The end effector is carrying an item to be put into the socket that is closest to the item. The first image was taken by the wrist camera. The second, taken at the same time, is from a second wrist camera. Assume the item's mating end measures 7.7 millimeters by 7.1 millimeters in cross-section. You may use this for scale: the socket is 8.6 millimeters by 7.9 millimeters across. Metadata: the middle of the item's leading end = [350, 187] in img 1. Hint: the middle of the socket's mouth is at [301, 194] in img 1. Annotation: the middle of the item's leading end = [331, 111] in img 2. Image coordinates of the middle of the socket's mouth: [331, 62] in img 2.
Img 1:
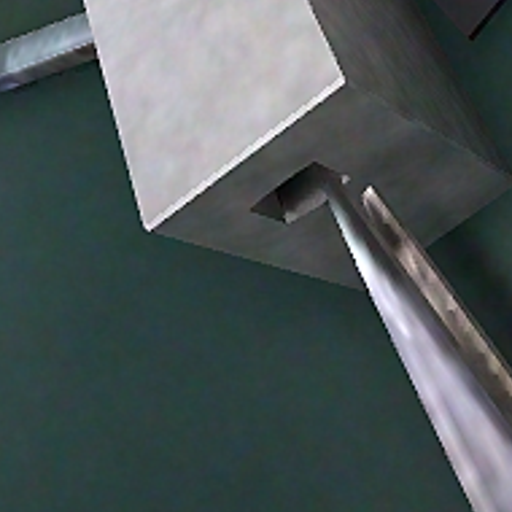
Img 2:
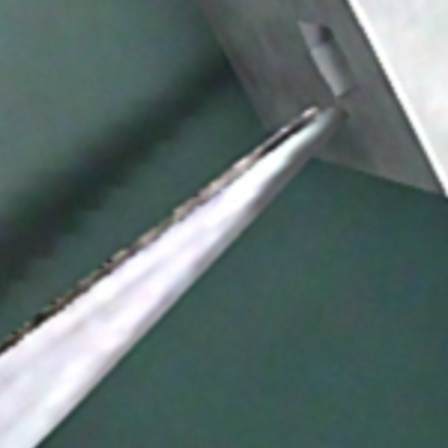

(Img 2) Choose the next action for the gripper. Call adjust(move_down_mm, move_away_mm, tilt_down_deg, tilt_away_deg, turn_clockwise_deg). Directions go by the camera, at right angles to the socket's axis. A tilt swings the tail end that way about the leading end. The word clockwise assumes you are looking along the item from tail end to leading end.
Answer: adjust(-3.9, -2.7, -8, 0, 10)
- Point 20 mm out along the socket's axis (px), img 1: [377, 385]
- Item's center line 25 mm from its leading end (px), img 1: [484, 411]
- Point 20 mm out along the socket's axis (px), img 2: [160, 172]
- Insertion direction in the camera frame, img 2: [0.83, -0.51, 0.23]
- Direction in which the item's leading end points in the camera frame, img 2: [0.74, -0.63, 0.24]
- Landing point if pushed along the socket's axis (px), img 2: [346, 101]
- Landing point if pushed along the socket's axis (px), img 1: [343, 171]
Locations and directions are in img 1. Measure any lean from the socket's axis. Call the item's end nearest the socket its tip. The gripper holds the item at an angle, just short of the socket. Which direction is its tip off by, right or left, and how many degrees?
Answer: Left, 6 degrees
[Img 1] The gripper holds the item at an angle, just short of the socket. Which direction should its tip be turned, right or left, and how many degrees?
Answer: Right, 6 degrees
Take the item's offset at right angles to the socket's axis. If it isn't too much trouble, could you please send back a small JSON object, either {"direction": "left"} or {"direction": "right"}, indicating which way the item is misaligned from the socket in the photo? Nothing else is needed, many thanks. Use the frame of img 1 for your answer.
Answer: {"direction": "right"}
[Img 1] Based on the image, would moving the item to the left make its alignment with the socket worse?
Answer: No
